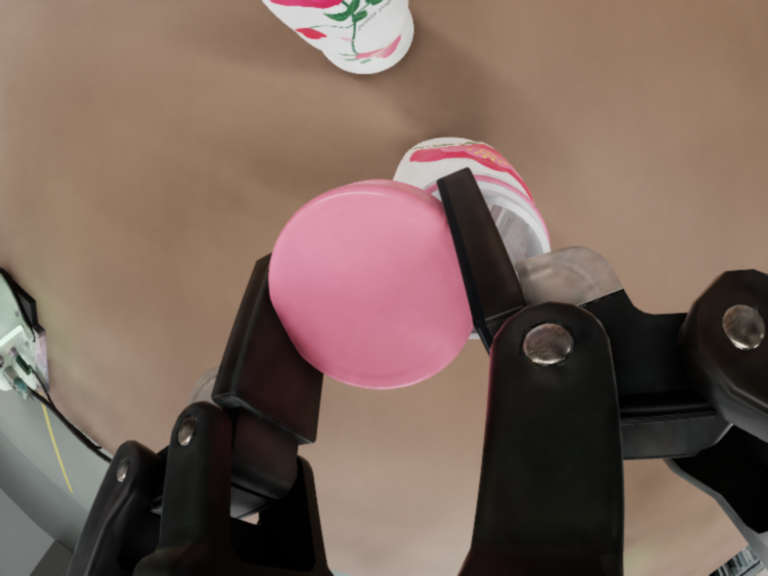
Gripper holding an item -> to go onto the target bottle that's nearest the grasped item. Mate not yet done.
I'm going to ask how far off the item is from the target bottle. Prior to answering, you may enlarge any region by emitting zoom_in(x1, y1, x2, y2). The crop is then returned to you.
zoom_in(100, 30, 560, 490)
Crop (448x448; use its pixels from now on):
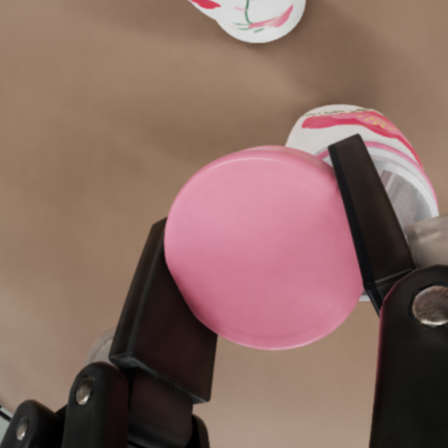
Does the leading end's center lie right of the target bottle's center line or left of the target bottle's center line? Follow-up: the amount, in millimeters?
21 mm left
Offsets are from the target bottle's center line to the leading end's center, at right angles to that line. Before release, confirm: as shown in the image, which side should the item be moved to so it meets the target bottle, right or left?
Right
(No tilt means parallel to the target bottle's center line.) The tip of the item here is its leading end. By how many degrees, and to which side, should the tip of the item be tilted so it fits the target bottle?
5° to the left
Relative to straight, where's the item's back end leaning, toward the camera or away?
It's leaning toward the camera.
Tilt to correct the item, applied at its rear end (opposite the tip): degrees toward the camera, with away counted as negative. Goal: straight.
-3°
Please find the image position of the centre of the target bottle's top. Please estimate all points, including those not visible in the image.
[369, 235]
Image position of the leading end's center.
[272, 241]
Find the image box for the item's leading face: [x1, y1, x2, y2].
[185, 145, 368, 324]
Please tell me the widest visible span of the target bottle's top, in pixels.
149
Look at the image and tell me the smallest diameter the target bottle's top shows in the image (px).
141
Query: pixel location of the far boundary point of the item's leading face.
[276, 324]
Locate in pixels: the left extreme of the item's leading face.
[186, 240]
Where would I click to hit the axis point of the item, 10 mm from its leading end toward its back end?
[261, 257]
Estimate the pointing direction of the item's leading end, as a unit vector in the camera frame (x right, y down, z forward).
[0.20, -0.32, 0.93]
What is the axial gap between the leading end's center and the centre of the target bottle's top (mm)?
6
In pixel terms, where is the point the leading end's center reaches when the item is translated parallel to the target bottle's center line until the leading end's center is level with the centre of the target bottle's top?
[276, 232]
